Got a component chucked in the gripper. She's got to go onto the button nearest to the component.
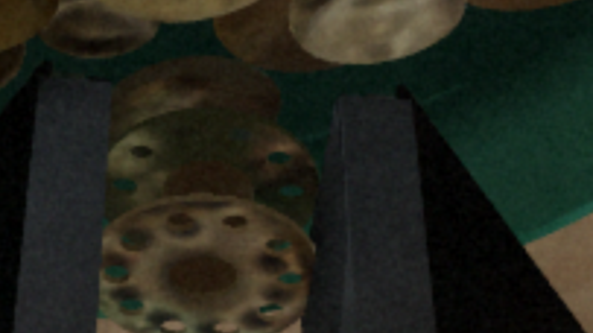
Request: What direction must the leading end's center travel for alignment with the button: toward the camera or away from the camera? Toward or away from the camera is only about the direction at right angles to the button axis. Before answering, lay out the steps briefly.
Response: Leading end at [208, 184], button at [191, 123]
Gap along the axis ≈ 7.9 mm
Pushed straight on, it lands at [197, 113]
Its miss has a component of 9.7 px toward the camera
Scale that way ≈ 5.5 px/mm
Offset = 9.7 / 5.5 = 1.8 mm
So: away
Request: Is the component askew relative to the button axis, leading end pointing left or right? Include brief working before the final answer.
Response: Leading end at [208, 184]
10 mm back along its center line: [208, 266]
If it were straight, that would be at [222, 280]
The difference has a component of 12.6 px left
At about 11.23 px/mm, that's 12.6 / 11.23 = 1.1 mm
Its back end leans asin(1.1 / 10) = 6° that way, so its leading end points right
So: right
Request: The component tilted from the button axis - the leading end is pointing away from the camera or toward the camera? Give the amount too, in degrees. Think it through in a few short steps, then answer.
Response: If it were straight, the component would be seen about 60° from end-on
It's seen about 47° from end-on
Its back end leans 60 - 47 = 13° toward the camera, so its leading end points away from the camera
So: away, 13 deg
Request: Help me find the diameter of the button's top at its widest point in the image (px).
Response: 185 px
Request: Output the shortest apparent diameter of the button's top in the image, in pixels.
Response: 97 px
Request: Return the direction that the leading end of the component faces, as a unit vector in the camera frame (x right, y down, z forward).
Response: [-0.02, -0.64, 0.77]
